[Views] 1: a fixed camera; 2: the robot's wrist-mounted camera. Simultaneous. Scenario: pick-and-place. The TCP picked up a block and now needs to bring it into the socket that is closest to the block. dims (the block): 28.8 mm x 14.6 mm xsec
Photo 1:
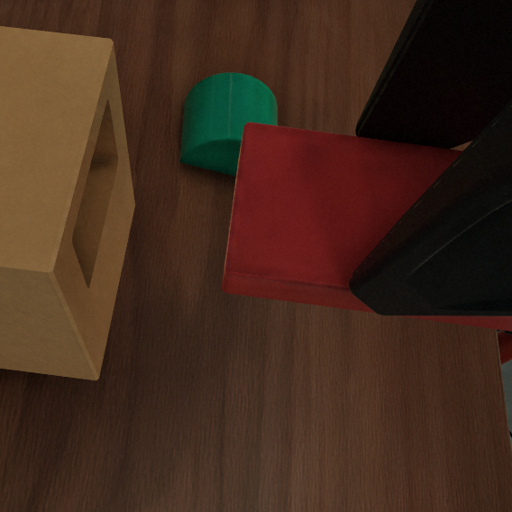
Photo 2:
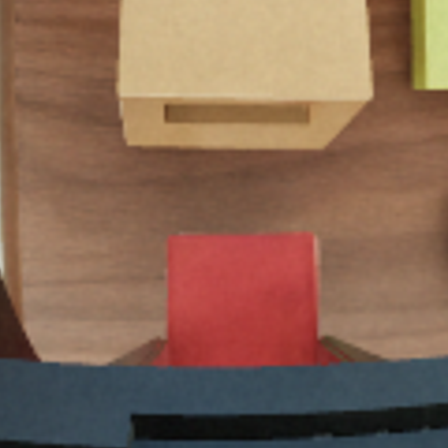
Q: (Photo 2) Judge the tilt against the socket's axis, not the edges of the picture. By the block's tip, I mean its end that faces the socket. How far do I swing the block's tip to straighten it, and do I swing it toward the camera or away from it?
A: 1.8°, away from the camera

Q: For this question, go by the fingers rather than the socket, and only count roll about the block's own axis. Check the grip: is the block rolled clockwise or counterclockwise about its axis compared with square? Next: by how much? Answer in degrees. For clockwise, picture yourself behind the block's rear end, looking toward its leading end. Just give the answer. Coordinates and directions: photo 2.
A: 8.8 deg counterclockwise

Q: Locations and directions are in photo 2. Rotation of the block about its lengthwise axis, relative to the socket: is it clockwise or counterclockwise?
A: counterclockwise

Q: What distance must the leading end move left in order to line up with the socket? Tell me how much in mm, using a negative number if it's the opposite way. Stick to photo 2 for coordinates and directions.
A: 0

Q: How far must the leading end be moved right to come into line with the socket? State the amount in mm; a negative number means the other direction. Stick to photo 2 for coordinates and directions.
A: 0
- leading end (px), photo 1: [231, 210]
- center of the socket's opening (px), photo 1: [98, 195]
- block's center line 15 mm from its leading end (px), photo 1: [311, 220]
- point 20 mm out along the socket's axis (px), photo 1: [204, 207]
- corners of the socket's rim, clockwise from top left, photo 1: [108, 95], [118, 161], [88, 291], [71, 240]
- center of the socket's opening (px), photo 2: [241, 114]
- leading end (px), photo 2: [244, 235]
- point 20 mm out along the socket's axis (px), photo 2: [242, 210]
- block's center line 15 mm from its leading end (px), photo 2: [245, 309]
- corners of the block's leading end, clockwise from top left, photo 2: [165, 234], [315, 231], [318, 235], [180, 238]
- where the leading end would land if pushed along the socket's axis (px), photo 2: [243, 115]
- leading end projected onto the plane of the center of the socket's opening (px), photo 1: [98, 194]
